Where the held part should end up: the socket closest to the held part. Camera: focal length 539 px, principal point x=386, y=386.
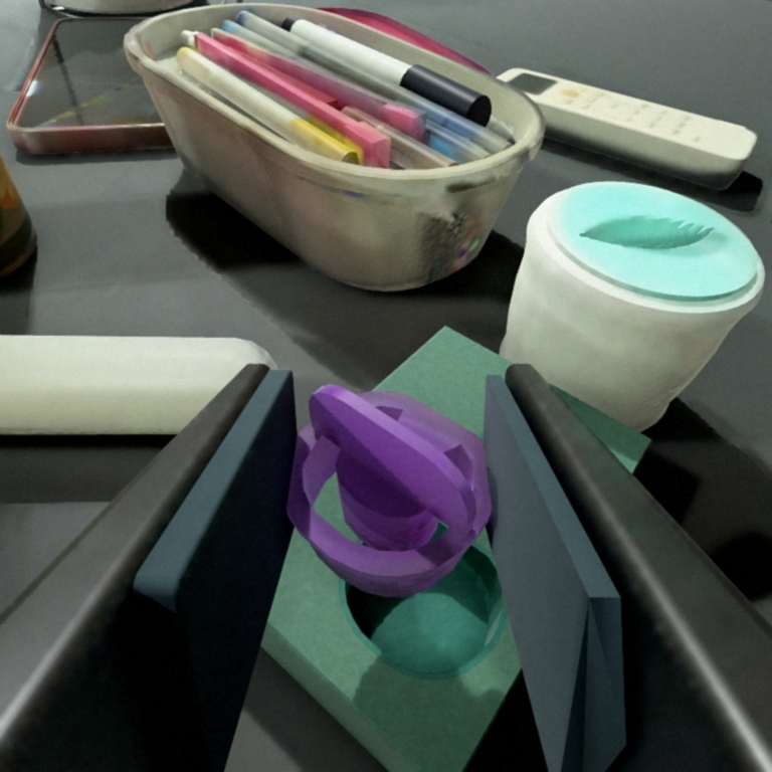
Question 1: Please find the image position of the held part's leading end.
x=388, y=512

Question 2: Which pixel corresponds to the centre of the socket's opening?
x=424, y=586

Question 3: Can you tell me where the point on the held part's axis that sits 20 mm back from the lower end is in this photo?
x=387, y=434

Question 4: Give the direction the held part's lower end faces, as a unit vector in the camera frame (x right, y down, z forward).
[0.01, 0.66, 0.75]

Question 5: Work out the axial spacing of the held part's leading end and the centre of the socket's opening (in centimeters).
2.8 cm

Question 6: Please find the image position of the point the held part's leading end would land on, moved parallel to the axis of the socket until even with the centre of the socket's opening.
x=379, y=583

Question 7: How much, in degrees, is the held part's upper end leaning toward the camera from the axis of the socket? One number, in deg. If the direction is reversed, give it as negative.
1

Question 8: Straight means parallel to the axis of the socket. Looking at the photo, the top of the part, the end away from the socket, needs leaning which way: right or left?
right

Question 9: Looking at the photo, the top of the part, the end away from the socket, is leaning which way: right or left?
left
